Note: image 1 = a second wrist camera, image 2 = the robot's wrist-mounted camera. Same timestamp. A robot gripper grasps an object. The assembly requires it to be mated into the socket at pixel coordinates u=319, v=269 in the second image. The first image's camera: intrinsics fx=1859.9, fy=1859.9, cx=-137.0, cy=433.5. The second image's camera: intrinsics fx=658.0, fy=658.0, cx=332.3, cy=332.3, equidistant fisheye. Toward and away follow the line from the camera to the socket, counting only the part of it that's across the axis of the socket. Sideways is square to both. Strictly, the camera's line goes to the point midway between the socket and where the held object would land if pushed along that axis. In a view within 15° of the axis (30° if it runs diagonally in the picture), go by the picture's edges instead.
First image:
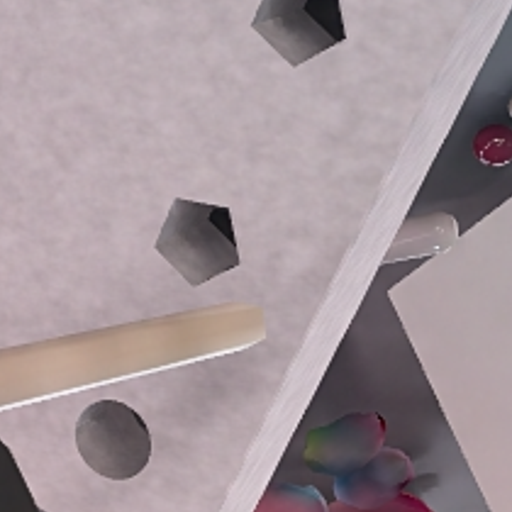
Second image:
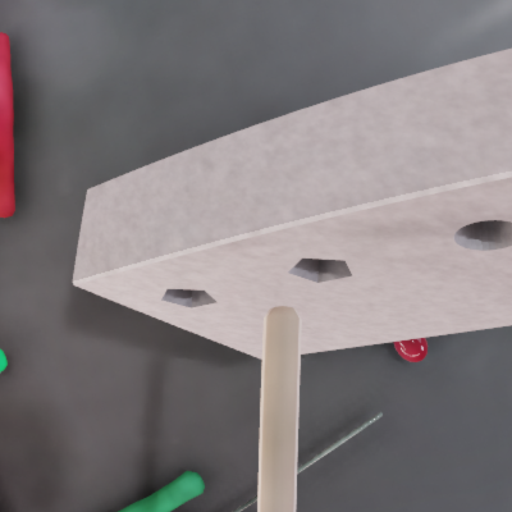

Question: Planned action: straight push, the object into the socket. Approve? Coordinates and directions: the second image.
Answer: No. Swing the object's tail end 9 degrees toward the viewer, pivoting on its leading end. Shift the object 5 mm to the right and 9 mm away from the viewer. Then guide it straight in.
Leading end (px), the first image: (254, 324)
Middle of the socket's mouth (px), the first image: (201, 243)
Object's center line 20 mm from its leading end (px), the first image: (149, 348)
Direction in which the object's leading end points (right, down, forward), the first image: [0.61, -0.15, 0.78]
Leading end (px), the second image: (282, 305)
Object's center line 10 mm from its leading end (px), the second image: (279, 388)
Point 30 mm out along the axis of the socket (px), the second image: (316, 488)
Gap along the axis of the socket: 9 mm
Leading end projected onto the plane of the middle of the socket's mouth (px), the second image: (284, 240)
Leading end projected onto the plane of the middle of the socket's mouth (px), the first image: (287, 302)
